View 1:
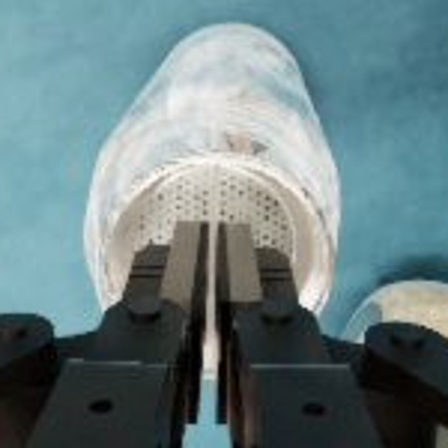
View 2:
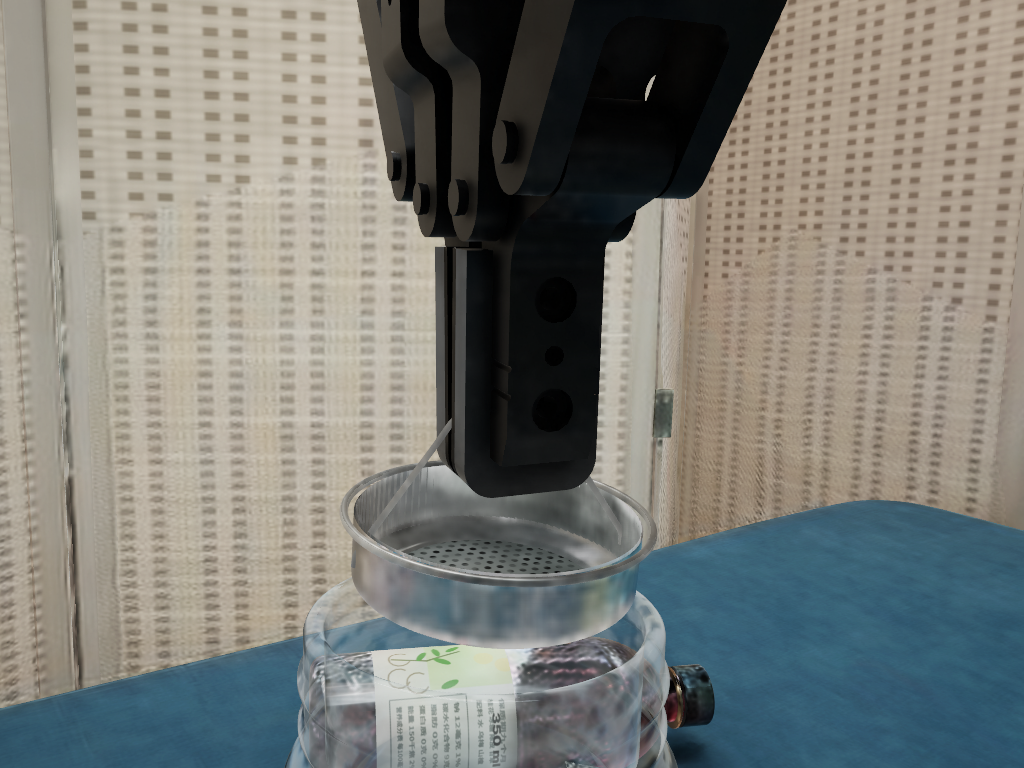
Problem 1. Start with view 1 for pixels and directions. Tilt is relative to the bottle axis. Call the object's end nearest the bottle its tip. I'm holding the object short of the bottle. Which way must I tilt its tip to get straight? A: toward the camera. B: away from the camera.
A
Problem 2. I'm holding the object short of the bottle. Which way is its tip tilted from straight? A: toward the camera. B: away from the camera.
B
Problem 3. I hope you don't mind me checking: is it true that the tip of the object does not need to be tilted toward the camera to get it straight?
No
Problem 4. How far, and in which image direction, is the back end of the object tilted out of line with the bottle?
5° to the right
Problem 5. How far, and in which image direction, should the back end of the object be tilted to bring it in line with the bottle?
5° to the left
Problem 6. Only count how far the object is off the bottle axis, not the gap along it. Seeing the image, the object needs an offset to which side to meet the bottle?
The left
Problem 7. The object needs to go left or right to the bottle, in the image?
Left
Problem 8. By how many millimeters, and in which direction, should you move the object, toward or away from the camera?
1.0 mm away from the camera
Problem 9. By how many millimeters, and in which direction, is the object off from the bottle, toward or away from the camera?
1.0 mm toward the camera
